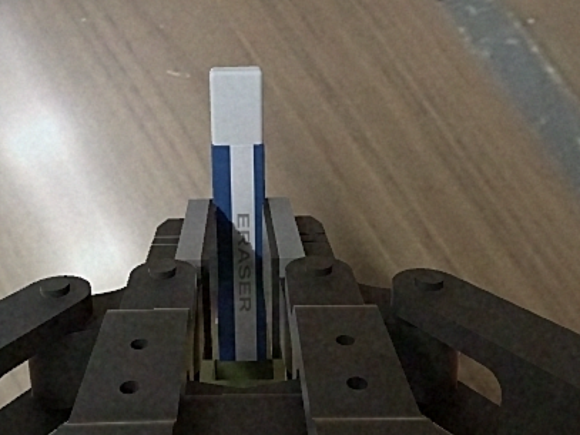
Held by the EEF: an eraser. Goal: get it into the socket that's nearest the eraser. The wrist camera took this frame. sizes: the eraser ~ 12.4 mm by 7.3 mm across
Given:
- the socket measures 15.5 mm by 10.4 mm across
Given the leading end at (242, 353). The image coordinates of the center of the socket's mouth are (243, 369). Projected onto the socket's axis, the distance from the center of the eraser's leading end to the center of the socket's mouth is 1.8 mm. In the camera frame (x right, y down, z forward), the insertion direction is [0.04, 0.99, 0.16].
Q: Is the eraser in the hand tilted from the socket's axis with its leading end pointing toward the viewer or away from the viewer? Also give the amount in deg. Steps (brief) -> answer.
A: Leading end at (242, 353)
50 mm back along its center line: (238, 172)
If it were straight, that would be at (234, 166)
The difference has a component of 4.9 px toward the viewer
At about 0.83 px/mm, that's 4.9 / 0.83 = 5.9 mm
Its back end leans asin(5.9 / 50) = 7° that way, so its leading end points away from the viewer
Final answer: away, 7°
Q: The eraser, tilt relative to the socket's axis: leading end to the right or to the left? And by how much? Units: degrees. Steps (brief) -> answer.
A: Leading end at (242, 353)
50 mm back along its center line: (238, 172)
If it were straight, that would be at (234, 166)
The difference has a component of 3.5 px to the right
At about 4.09 px/mm, that's 3.5 / 4.09 = 0.9 mm
Its back end leans asin(0.9 / 50) = 1° that way, so its leading end points to the left
Final answer: left, 1°
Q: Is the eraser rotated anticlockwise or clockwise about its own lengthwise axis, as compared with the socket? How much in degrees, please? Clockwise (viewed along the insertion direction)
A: anticlockwise, 3°
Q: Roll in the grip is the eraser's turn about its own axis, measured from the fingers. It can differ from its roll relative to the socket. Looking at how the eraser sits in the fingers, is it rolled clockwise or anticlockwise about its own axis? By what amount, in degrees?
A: anticlockwise, 1°
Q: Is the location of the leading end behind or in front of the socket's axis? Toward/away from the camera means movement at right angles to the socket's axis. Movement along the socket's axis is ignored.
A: behind
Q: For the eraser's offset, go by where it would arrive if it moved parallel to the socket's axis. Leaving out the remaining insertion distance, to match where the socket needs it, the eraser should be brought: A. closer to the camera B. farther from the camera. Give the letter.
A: A
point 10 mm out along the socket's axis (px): (241, 332)
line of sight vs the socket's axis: 61°
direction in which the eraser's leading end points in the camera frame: [0.03, 0.96, 0.27]
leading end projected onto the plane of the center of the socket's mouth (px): (242, 359)
